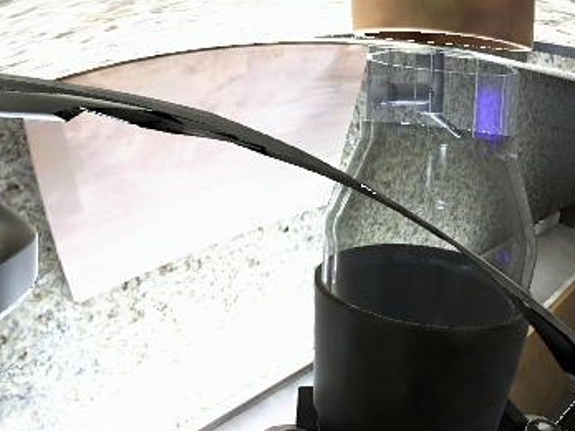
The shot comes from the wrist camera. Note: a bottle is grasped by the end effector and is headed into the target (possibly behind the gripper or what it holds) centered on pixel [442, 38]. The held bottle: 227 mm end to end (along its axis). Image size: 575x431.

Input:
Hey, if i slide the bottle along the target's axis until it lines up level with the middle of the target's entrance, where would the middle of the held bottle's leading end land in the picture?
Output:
(442, 38)
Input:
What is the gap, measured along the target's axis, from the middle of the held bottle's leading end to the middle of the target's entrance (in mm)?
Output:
7 mm
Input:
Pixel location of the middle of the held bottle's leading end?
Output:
(442, 63)
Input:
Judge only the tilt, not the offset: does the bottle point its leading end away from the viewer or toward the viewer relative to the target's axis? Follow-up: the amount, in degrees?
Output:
Away, 7°
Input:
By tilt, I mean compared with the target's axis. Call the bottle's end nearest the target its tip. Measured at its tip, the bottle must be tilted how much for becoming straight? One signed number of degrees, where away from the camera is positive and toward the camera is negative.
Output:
-7°
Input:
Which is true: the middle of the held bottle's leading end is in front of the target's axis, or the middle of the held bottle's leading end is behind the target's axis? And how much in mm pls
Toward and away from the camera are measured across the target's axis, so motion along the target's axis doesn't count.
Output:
Unclear from this view: probably between 15 mm in front and 15 mm behind. A closer look or another angle would help.
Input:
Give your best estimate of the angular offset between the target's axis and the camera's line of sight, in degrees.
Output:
86°
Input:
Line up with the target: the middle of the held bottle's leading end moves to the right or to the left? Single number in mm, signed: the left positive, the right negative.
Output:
0
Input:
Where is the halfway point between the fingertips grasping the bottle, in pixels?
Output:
(394, 400)
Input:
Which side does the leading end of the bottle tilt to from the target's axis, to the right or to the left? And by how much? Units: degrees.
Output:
0°
